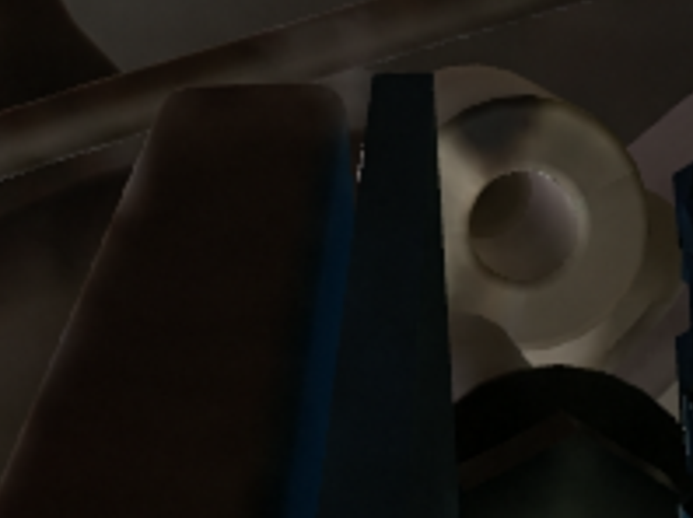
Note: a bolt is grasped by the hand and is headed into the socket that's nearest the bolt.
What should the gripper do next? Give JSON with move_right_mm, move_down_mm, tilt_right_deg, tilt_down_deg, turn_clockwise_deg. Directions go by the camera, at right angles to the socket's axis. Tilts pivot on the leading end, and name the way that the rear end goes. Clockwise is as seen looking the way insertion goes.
{"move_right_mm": 6.7, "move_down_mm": -3.5, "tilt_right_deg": 0, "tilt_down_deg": 0, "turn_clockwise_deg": 0}
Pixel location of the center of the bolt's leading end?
(459, 370)
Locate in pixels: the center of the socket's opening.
(524, 226)
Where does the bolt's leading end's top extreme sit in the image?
(458, 309)
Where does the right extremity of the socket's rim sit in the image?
(579, 225)
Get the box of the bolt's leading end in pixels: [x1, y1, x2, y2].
[399, 310, 519, 429]
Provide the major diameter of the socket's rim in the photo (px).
111
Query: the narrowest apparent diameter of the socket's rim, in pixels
109
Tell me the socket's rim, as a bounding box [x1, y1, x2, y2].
[469, 170, 579, 281]
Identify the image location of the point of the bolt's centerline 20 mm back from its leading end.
(507, 450)
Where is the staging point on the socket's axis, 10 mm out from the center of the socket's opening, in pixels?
(547, 249)
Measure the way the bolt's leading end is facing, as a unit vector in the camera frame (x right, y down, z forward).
[-0.17, -0.28, 0.95]
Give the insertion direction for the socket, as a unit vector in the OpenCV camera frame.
[-0.18, -0.28, 0.94]
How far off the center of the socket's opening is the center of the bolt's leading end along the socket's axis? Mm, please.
Hard to tell from nearly end-on: about 22 to 40 mm. A side view would help.
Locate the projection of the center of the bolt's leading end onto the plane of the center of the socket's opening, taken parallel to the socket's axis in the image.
(411, 289)
